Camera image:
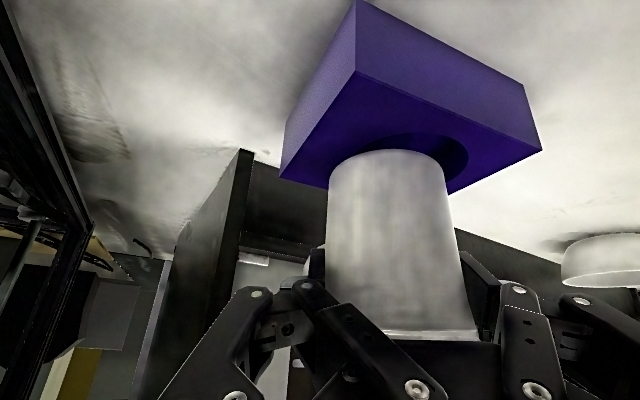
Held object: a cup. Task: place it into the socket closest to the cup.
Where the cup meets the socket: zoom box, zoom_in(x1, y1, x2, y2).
zoom_in(210, 70, 540, 400)
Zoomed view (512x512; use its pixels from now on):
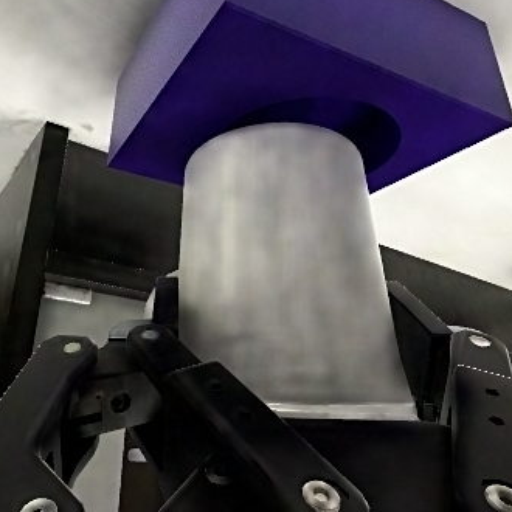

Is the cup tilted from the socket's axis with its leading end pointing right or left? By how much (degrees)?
1° left

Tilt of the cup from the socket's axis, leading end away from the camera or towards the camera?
towards

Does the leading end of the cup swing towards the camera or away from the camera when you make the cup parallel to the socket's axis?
away

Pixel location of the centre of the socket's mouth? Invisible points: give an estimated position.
x=303, y=152

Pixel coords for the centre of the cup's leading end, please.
x=269, y=162

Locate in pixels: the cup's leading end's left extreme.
x=191, y=169

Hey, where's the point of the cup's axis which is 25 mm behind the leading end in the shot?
x=273, y=225

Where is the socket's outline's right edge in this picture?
x=399, y=144

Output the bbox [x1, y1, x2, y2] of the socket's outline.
[214, 96, 401, 191]

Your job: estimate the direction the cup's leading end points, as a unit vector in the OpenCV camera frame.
[0.03, -0.92, 0.38]

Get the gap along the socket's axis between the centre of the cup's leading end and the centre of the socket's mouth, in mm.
4

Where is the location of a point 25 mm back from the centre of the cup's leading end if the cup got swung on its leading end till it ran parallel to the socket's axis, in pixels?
x=272, y=224

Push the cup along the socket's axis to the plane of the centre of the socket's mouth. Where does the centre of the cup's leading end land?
x=269, y=154

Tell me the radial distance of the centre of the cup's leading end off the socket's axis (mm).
12

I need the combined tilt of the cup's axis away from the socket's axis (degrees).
2
